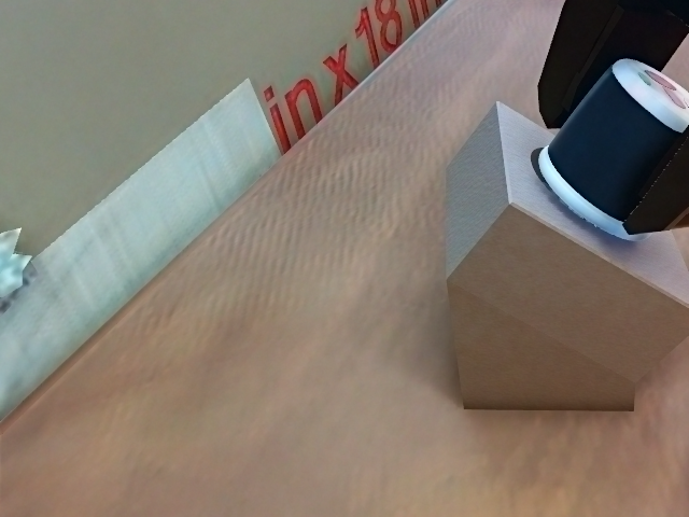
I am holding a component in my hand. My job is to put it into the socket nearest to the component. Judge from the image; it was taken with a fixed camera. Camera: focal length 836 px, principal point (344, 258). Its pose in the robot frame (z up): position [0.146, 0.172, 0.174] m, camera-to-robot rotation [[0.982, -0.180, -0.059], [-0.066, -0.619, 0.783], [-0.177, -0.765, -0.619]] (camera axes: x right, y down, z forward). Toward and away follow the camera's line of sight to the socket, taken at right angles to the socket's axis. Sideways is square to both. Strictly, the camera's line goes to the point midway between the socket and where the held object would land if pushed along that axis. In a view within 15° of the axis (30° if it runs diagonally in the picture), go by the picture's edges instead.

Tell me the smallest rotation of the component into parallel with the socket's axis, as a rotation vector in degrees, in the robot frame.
[0, 0, 0]
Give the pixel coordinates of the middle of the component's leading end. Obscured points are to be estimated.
(590, 196)
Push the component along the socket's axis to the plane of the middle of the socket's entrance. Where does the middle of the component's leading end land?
(583, 203)
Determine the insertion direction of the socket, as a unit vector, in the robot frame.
[-0.64, 0.02, -0.76]
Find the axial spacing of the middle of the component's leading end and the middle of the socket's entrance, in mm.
2.6 mm
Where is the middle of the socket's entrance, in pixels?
(586, 191)
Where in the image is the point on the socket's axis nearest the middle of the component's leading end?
(593, 183)
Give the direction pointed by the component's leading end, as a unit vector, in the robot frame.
[-0.65, 0.02, -0.76]
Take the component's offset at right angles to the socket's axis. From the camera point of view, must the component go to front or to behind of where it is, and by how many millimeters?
To behind, 8.5 mm
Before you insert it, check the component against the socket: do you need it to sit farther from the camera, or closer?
Farther
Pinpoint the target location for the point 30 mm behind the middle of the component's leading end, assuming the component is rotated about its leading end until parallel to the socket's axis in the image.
(678, 98)
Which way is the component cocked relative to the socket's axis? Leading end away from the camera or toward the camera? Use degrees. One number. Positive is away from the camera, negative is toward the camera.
0
